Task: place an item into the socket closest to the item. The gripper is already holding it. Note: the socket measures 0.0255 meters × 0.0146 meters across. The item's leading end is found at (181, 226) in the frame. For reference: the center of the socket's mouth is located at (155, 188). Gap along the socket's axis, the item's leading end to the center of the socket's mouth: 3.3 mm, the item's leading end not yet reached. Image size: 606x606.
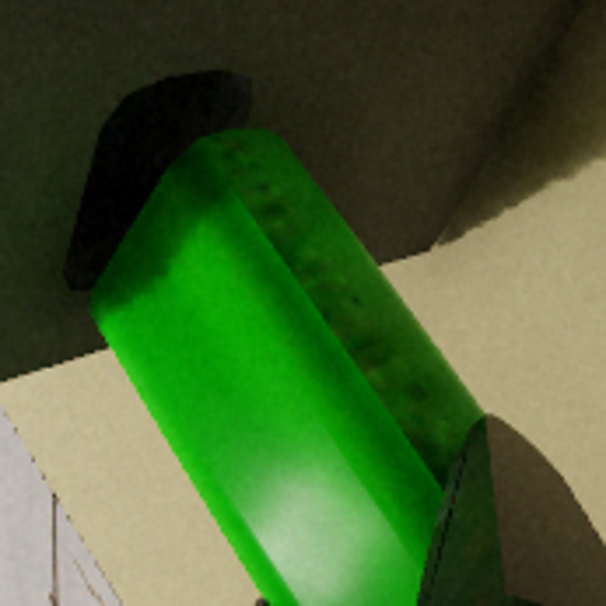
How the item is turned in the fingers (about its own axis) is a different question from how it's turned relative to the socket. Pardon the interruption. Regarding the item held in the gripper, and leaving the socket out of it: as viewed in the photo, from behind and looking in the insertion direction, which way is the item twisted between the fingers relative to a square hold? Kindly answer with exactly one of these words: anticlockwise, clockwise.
anticlockwise
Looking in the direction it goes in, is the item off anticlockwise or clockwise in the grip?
anticlockwise
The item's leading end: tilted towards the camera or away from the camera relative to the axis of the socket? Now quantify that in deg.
3° towards
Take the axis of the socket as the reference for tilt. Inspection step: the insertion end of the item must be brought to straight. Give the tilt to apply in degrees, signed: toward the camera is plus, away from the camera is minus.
-3°
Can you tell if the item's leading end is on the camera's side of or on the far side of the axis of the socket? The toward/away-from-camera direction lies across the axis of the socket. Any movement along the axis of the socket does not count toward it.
Far side
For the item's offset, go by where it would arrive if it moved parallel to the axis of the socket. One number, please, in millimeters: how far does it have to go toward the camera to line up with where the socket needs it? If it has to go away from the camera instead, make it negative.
+2.2 mm
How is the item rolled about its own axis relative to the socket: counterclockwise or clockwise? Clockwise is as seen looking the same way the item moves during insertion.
Clockwise
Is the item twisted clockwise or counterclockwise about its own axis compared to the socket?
Clockwise
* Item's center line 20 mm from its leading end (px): (308, 413)
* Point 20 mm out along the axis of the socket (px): (280, 366)
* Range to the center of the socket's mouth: 9.1 cm
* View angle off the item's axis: 62°
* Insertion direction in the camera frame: [-0.54, -0.78, 0.33]
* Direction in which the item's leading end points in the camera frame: [-0.54, -0.80, 0.28]
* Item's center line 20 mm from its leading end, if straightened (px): (308, 408)
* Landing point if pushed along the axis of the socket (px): (163, 199)
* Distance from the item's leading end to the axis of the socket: 2.2 mm
